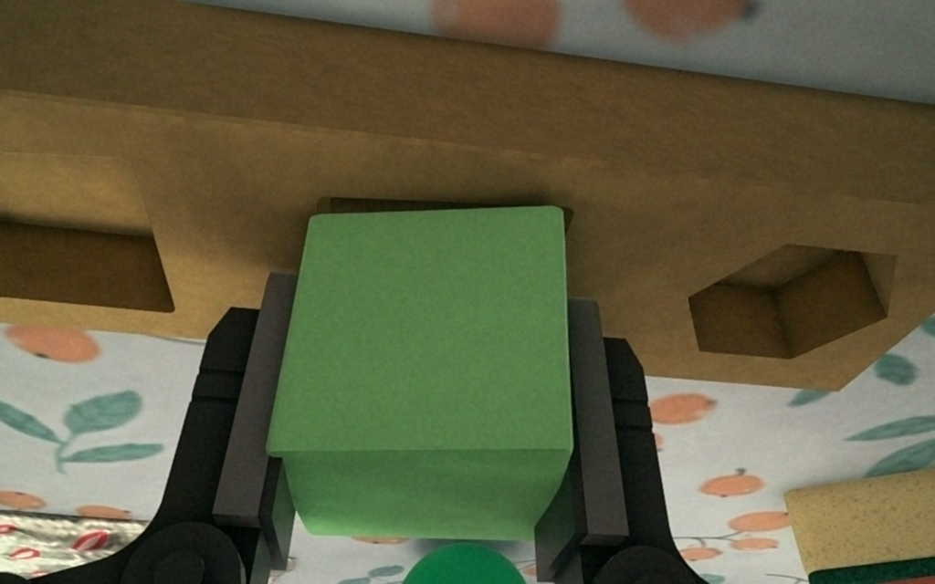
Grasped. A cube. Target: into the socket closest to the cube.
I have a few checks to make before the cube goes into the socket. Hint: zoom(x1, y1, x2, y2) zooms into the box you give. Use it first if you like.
zoom(200, 60, 680, 540)
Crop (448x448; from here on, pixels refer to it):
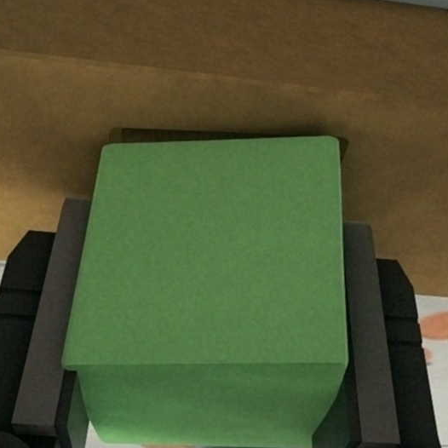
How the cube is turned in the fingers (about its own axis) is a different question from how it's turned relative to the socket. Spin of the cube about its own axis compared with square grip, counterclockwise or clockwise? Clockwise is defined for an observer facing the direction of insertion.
Counterclockwise
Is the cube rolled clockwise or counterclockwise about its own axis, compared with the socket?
Counterclockwise
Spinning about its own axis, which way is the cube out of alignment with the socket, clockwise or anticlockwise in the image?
It's out anticlockwise.
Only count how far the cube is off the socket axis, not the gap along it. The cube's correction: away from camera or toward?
Away from the camera.
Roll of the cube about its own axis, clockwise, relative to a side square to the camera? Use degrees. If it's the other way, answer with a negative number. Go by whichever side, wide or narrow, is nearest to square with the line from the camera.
-2
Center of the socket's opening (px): [218, 199]
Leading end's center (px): [220, 200]
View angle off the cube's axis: 53°
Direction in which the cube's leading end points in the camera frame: [0.01, -0.82, 0.58]
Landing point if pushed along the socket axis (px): [220, 193]
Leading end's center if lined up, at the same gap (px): [218, 206]
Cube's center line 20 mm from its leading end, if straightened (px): [216, 299]
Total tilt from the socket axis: 1°
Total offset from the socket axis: 1.8 mm
